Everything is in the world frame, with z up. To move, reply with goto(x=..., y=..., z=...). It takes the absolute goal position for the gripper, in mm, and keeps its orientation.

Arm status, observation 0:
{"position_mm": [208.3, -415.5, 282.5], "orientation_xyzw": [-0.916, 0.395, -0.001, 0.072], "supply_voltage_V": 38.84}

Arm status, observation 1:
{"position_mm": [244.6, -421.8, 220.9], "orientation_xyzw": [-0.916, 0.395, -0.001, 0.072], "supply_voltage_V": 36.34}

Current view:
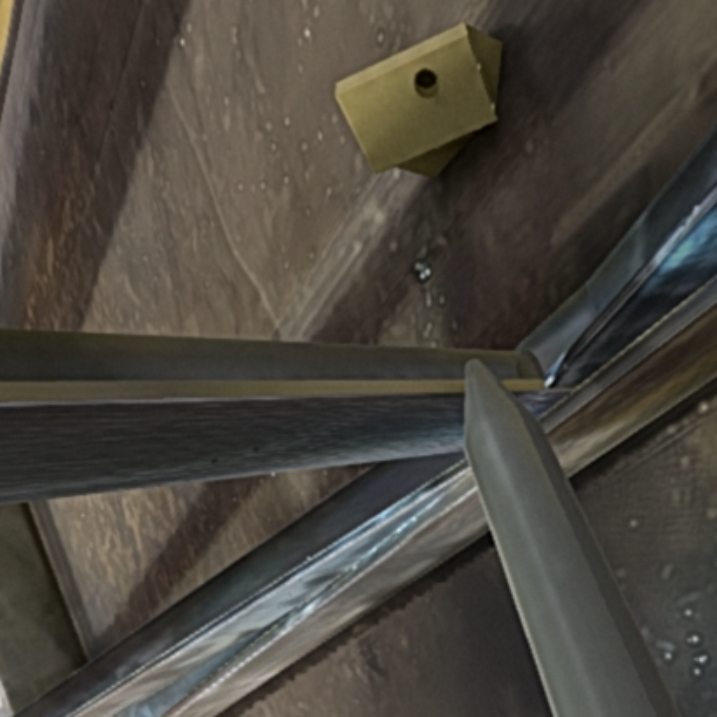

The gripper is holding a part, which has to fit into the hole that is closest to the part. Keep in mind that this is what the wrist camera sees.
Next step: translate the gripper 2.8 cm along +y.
goto(x=244.6, y=-393.8, z=220.9)
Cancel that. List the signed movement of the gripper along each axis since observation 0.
[36.3, -6.3, -61.6]
